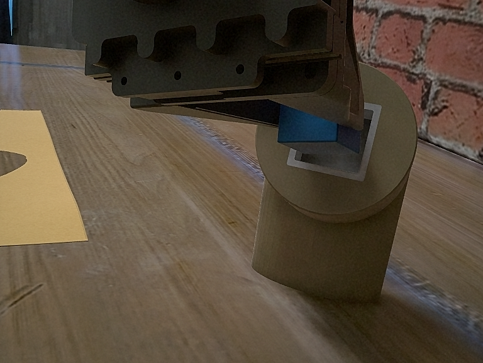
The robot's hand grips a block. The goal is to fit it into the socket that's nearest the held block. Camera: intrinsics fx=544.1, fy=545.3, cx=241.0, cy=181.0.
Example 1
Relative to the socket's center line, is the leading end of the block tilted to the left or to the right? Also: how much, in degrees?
Right, 18°
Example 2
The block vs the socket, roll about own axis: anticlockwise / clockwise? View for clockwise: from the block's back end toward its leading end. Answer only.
Anticlockwise
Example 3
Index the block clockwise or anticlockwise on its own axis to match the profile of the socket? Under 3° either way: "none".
Clockwise
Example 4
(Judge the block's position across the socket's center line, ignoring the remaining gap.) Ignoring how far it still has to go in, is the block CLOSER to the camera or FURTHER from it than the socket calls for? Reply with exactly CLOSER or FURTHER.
FURTHER
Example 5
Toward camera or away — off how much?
3.2 mm away from the camera.
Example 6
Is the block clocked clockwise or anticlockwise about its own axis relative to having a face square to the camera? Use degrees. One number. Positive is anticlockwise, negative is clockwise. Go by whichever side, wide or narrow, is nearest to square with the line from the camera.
30
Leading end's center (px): [333, 124]
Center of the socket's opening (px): [333, 135]
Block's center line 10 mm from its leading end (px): [324, 119]
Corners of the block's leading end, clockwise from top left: [308, 97], [364, 93], [360, 154], [303, 154]
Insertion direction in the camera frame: [0.24, 0.17, 0.96]
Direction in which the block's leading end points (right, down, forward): [0.53, 0.14, 0.84]
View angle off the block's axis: 26°
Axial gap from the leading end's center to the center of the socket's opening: 4.6 mm
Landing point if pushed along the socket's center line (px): [334, 127]
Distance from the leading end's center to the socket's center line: 3.5 mm
